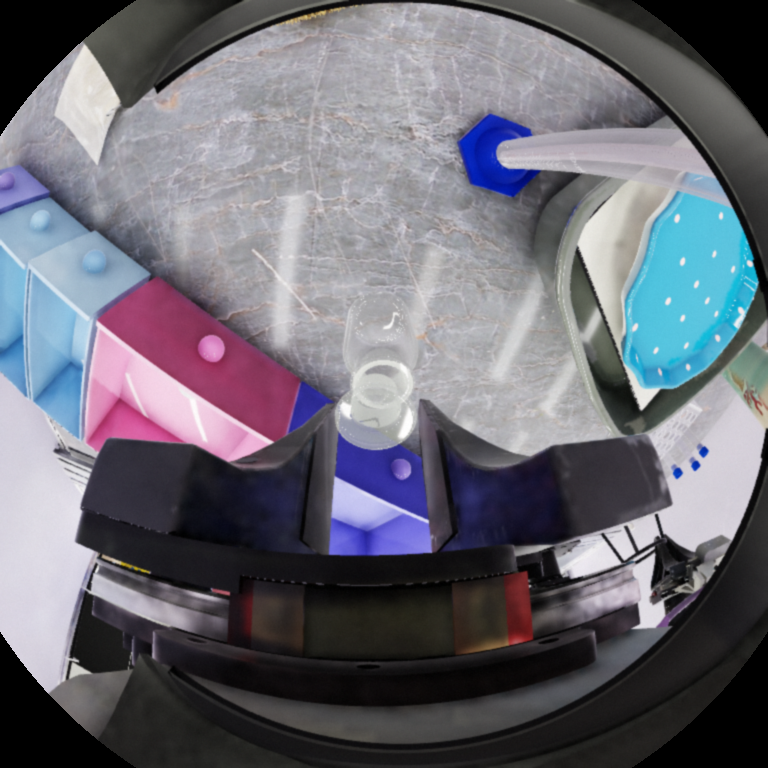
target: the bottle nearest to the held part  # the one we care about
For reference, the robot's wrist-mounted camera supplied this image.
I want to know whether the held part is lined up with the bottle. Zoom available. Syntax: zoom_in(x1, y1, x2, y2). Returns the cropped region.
zoom_in(320, 340, 440, 460)
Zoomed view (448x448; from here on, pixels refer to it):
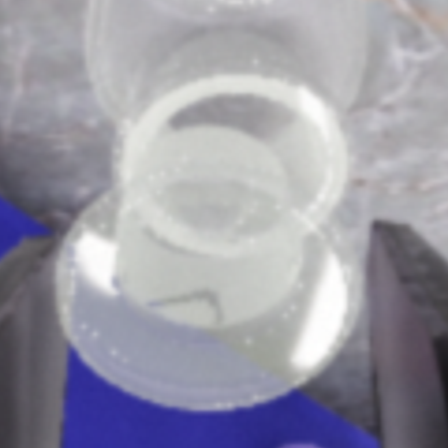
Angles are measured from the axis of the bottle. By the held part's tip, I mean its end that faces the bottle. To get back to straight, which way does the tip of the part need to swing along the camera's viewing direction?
Toward the camera
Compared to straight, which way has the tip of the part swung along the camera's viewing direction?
Away from the camera
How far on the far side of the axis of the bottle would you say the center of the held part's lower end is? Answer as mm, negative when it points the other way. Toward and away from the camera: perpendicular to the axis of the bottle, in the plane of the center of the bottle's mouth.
2
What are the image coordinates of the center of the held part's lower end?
(207, 194)
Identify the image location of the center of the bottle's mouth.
(235, 169)
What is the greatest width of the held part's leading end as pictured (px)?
162
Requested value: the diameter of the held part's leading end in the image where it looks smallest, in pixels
134
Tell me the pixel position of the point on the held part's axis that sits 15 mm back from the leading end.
(207, 260)
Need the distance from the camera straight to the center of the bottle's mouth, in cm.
16.3 cm
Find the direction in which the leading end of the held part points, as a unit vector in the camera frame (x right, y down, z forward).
[-0.03, -0.54, 0.84]
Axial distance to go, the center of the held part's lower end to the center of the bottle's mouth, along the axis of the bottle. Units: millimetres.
2 mm
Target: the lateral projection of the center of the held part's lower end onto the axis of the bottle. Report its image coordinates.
(235, 179)
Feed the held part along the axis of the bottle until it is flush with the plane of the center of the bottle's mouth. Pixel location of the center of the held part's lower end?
(207, 184)
